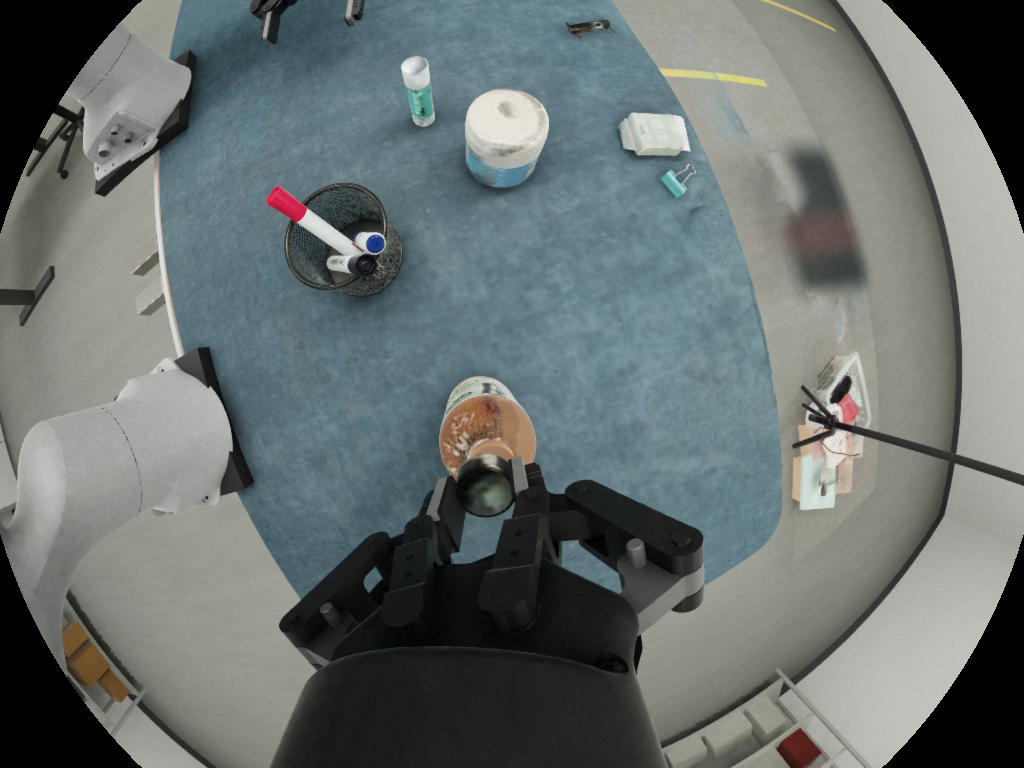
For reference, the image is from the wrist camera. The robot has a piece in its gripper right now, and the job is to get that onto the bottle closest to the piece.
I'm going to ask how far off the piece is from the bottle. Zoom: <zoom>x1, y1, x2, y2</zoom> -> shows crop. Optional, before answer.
<zoom>430, 420, 540, 530</zoom>
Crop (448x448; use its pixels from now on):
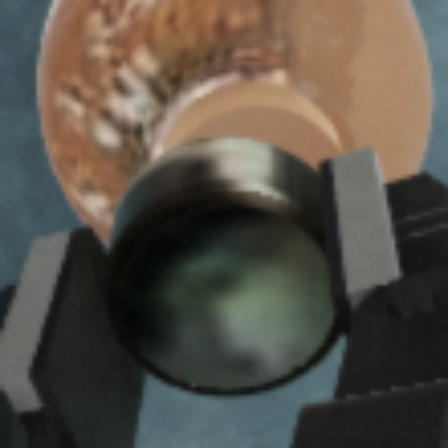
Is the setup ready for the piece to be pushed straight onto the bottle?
Not yet. Swing the piece's back end 4 degrees to the right and 8 degrees toward the viewer, pivoting on its leading end. Move the piece 4 mm to the right and 1 mm toward the viewer. Then slide it straight on.
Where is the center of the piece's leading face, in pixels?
(229, 241)
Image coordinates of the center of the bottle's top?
(255, 199)
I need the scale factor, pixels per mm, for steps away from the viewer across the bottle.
7.0
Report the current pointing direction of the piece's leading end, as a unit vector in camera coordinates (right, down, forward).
[-0.07, -0.26, 0.96]
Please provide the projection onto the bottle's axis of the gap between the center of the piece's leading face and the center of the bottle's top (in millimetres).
12
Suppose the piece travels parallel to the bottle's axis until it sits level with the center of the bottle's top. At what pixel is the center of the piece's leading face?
(224, 209)
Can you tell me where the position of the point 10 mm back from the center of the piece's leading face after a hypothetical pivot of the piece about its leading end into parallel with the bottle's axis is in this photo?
(234, 272)
